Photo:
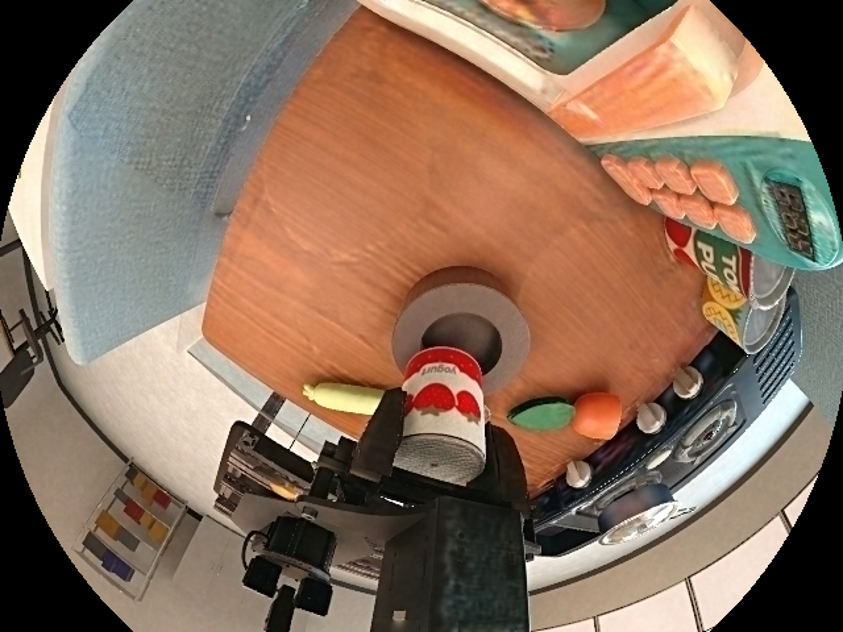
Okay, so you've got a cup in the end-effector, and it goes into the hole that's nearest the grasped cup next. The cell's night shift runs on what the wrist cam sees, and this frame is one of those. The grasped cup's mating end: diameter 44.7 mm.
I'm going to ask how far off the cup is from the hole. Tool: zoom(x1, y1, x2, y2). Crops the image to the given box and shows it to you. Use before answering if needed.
zoom(330, 250, 570, 490)
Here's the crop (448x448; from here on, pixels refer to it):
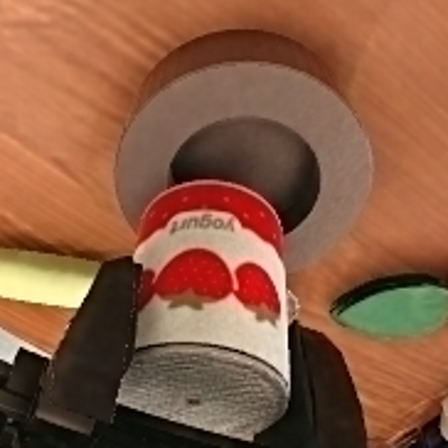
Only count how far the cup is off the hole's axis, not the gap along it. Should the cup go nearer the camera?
Yes
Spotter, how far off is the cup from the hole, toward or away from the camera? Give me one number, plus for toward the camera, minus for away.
-15.1 mm
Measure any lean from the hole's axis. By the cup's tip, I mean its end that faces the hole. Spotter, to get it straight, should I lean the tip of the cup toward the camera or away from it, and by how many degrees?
Away from the camera, 4.5°
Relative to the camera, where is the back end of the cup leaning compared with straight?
Away from the camera
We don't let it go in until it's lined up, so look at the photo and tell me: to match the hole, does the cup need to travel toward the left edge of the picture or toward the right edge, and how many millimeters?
Toward the right edge, 10.5 mm
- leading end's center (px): (211,234)
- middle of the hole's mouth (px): (244,186)
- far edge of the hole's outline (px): (243,246)
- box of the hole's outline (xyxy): [167, 116, 321, 246]
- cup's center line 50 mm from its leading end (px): (198,366)
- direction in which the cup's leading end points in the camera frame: [0.12, -0.52, 0.85]
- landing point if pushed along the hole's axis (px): (211,225)
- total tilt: 5.1 degrees
